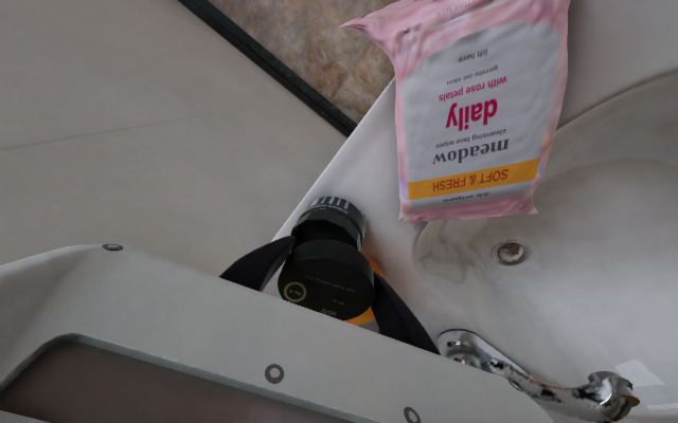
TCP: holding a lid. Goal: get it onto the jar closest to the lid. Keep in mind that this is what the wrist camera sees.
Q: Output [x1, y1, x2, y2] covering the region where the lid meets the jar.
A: [270, 200, 440, 370]
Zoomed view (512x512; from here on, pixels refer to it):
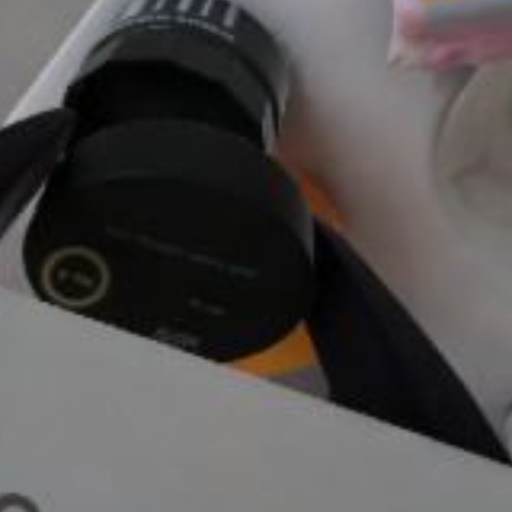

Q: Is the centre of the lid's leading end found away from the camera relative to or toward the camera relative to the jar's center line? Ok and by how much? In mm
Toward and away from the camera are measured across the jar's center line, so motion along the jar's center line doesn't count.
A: 2.5 mm away

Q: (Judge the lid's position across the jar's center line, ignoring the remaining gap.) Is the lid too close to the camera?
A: No.

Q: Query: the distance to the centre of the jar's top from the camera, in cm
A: 20.1 cm

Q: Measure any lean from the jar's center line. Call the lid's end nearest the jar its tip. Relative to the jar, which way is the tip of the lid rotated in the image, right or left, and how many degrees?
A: Left, 7 degrees

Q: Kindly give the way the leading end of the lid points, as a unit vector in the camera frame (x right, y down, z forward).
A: [0.10, -0.52, 0.85]

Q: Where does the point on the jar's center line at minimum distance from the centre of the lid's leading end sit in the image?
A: (137, 200)

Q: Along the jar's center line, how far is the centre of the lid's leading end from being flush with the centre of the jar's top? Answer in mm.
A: 21.5 mm

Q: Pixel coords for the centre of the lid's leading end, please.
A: (176, 222)

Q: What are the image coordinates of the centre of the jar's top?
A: (159, 150)

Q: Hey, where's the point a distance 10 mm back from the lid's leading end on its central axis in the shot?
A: (171, 251)

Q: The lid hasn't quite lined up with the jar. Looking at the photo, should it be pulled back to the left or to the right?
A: It should be pulled back to the left.
